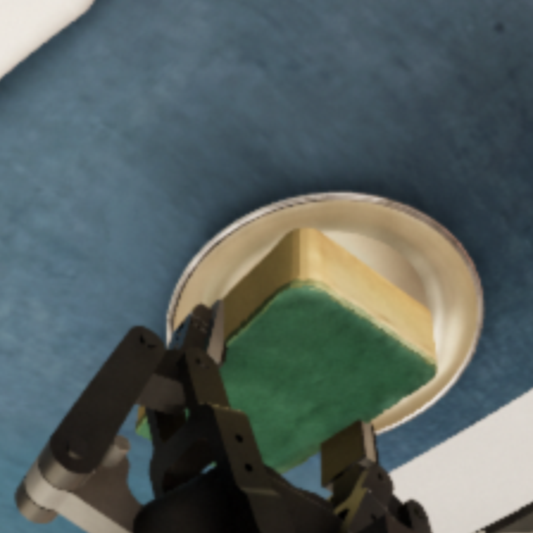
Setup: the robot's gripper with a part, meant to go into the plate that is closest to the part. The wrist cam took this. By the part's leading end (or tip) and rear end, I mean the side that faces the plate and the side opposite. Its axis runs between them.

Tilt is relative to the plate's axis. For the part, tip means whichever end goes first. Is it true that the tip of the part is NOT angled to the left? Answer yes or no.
yes
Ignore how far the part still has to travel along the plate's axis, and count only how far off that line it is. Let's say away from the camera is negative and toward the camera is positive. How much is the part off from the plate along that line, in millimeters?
+11.6 mm
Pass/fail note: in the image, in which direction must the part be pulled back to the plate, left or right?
Right
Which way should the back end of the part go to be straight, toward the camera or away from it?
Toward the camera, by 7°.
